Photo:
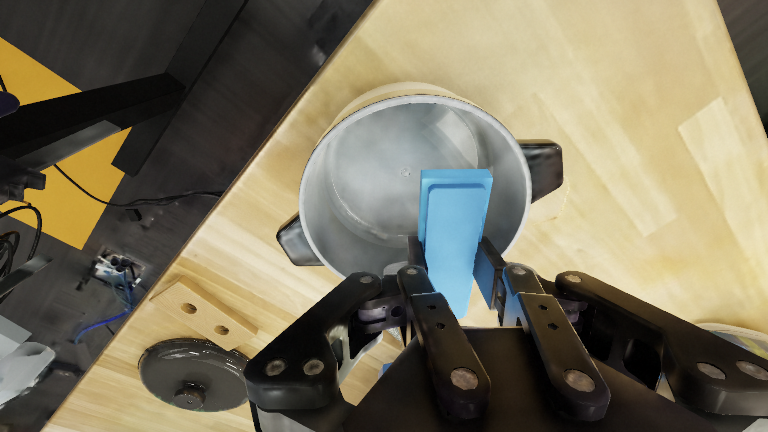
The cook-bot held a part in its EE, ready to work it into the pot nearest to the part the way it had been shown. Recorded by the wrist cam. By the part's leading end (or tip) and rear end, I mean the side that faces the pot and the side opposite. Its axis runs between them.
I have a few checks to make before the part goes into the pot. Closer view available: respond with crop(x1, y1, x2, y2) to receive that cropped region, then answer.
crop(240, 12, 660, 432)
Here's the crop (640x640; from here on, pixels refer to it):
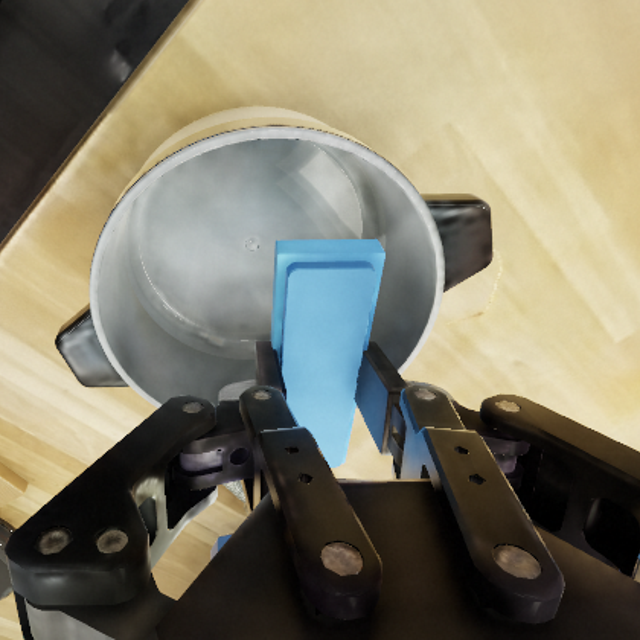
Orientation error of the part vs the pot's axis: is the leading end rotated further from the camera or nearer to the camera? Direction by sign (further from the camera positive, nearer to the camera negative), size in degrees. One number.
-1
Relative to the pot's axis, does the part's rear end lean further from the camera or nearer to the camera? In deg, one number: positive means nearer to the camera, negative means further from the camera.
-1
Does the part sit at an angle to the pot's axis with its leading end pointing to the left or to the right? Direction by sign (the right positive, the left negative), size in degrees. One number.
+4
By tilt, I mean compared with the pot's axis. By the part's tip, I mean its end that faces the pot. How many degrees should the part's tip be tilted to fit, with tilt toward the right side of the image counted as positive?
-4°
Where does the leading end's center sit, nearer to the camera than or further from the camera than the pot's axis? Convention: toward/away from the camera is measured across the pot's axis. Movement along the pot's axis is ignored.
further
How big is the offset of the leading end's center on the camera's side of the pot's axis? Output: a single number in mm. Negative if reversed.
-21.5
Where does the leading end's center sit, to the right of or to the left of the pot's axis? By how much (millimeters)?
right, 11.6 mm
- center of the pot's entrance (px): [266, 312]
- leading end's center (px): [312, 358]
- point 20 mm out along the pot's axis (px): [273, 345]
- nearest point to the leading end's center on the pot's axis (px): [268, 319]
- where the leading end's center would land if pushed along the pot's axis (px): [310, 350]
